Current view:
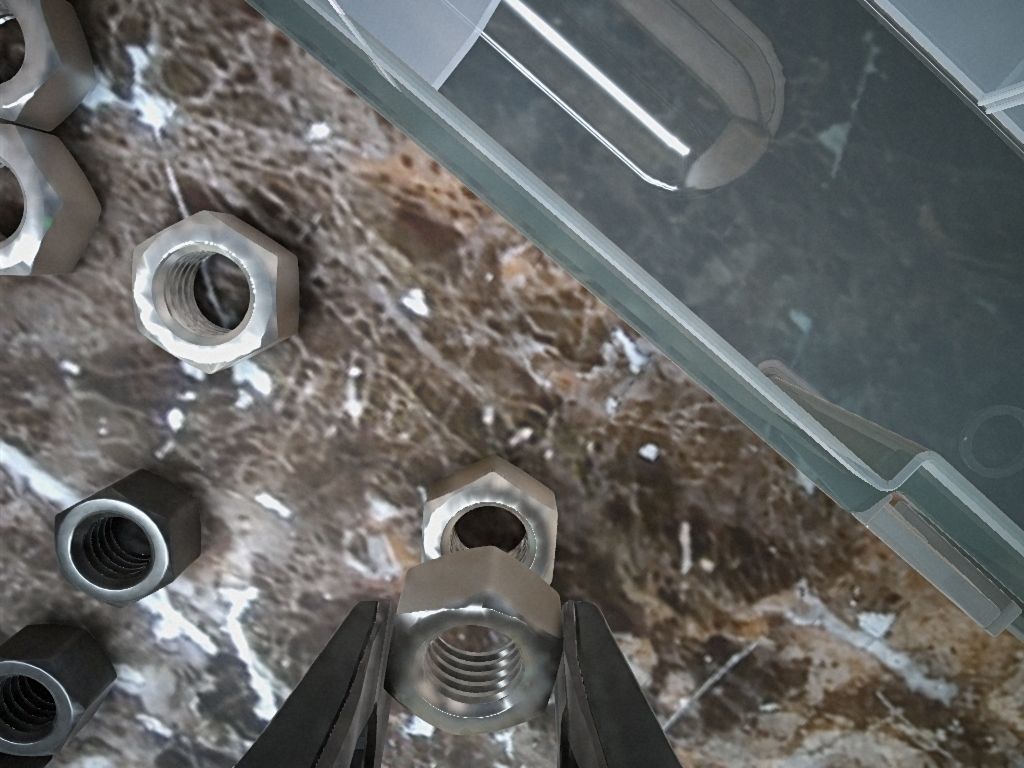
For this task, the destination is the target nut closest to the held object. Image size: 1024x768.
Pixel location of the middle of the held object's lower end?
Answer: (476, 611)
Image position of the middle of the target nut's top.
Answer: (488, 546)
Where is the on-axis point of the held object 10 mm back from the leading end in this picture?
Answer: (472, 659)
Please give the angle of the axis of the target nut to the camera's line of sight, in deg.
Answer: 25°
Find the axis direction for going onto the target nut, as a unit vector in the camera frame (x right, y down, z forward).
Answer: [0.01, -0.19, 0.98]
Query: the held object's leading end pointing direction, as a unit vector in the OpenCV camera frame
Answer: [0.00, -0.36, 0.93]
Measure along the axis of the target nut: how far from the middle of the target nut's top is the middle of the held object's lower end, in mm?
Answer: 13.6 mm
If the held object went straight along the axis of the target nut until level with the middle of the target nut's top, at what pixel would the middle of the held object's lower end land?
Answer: (481, 570)
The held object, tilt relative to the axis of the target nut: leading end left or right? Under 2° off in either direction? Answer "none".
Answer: none
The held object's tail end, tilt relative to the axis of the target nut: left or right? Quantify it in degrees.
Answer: right, 1°
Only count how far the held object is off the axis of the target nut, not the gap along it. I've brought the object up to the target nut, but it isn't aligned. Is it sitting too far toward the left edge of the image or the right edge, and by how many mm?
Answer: The left edge, 0.8 mm
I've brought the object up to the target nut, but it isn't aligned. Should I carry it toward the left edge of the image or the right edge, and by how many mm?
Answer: The right edge, 0.8 mm
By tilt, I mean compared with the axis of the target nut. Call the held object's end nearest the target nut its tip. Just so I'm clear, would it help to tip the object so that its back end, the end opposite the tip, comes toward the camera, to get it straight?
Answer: Yes
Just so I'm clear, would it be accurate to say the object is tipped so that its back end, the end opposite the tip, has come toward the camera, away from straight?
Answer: No
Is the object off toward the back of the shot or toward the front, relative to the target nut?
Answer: Toward the back
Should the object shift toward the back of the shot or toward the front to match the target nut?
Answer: Toward the front
